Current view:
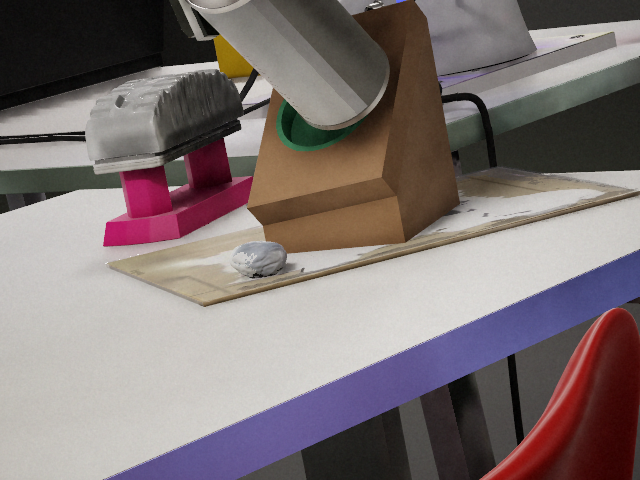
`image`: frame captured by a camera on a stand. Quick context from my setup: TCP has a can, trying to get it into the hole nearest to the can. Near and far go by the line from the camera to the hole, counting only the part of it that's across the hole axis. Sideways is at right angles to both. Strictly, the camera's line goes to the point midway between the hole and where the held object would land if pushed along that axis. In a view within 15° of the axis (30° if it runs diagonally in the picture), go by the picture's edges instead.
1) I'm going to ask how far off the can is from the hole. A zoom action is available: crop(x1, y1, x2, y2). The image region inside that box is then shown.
crop(210, 0, 490, 280)
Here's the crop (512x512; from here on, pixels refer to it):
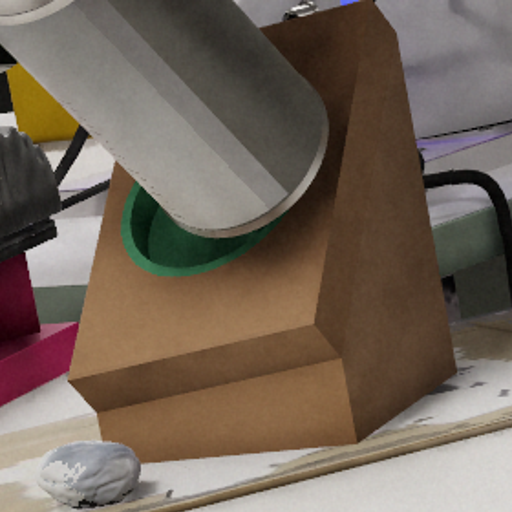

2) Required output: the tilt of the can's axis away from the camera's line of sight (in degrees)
42

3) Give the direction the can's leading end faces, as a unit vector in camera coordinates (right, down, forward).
[0.47, 0.43, 0.77]

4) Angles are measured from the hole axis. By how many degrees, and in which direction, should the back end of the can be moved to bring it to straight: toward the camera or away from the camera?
10°, away from the camera

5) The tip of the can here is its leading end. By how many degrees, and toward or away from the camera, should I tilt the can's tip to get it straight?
10 degrees, toward the camera.

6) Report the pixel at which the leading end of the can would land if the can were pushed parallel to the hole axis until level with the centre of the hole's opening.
(265, 182)

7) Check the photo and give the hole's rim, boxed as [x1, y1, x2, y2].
[130, 112, 299, 267]

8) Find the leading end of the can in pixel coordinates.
(241, 152)

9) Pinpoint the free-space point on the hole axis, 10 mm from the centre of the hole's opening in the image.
(200, 172)

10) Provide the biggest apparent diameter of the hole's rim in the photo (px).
194

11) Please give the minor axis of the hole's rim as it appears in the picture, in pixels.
121

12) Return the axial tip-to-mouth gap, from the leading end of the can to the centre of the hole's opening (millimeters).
17

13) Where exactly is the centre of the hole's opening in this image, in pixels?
(214, 189)

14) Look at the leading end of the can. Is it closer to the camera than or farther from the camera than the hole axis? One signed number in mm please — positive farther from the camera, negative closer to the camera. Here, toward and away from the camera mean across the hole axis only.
-14

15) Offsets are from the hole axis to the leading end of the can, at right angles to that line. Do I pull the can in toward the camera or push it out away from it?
Push it out away from the camera, 14 mm.

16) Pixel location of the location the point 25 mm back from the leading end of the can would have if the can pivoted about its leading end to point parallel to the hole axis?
(205, 106)
